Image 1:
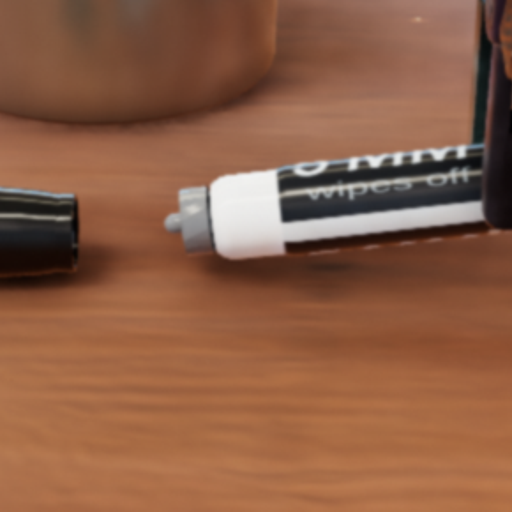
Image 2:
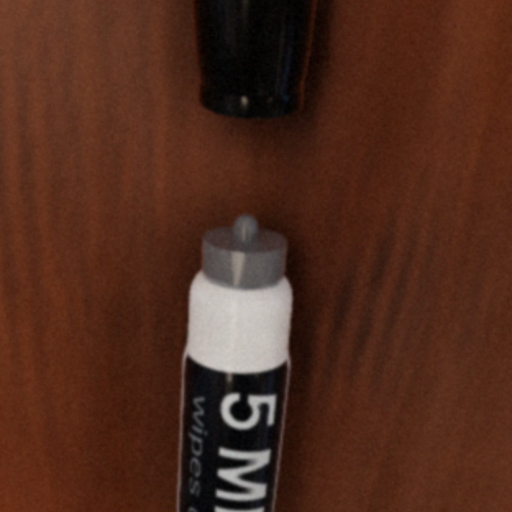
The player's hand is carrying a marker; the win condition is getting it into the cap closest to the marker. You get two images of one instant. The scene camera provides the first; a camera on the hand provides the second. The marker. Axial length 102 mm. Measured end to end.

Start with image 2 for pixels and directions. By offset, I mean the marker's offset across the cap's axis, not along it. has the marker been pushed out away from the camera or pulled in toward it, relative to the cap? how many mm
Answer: pulled in toward the camera, 2.2 mm

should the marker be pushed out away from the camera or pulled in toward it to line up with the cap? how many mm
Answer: pushed out away from the camera, 2.2 mm

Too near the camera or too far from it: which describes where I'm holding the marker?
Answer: Too near the camera.

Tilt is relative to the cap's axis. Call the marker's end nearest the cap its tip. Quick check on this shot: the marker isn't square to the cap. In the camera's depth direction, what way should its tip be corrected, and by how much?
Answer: Toward the camera, 9°

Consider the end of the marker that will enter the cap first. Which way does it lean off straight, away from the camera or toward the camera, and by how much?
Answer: Away from the camera, 9°
